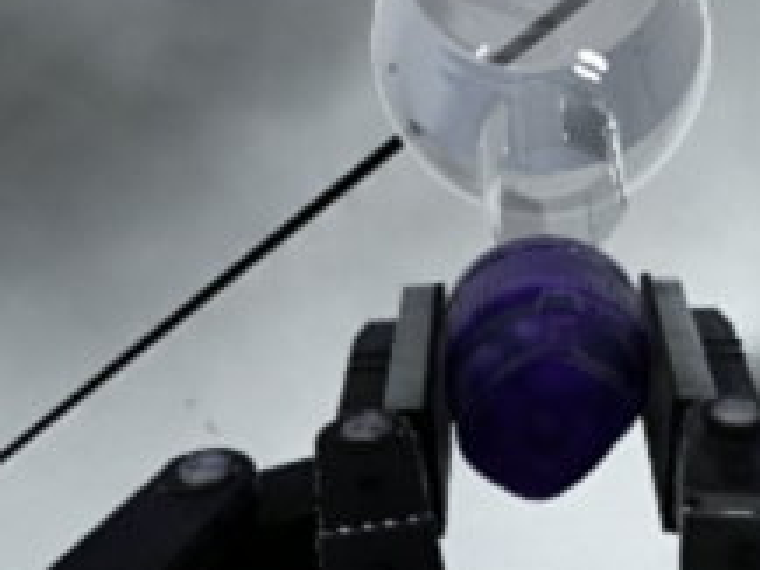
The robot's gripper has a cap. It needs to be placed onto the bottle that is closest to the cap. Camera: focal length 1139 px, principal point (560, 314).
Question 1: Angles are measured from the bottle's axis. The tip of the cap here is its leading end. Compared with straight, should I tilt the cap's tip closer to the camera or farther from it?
Closer to the camera.
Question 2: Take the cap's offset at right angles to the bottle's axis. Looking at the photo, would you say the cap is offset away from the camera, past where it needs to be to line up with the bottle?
Yes
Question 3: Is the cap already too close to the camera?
No
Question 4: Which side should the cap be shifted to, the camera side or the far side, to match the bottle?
The camera side, 3 mm.
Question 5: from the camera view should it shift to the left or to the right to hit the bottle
to the right
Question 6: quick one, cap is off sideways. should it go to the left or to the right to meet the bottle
to the right
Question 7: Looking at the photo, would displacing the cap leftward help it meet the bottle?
No
